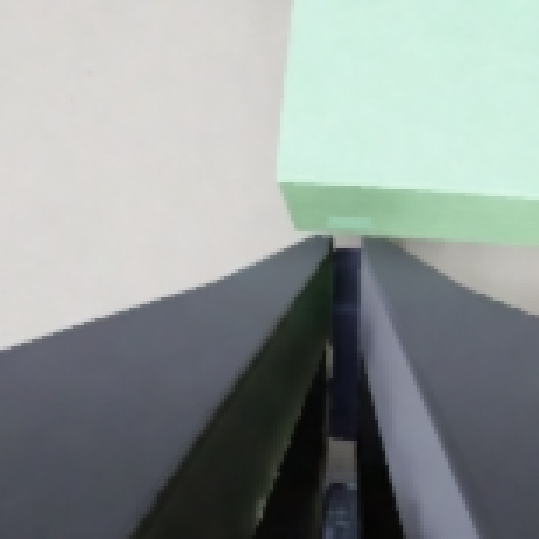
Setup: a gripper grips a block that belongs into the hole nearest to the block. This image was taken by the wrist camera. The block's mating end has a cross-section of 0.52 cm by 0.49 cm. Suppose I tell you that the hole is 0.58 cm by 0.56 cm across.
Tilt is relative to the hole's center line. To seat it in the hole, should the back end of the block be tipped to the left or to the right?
left
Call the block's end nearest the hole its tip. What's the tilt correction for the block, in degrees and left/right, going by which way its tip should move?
6° right
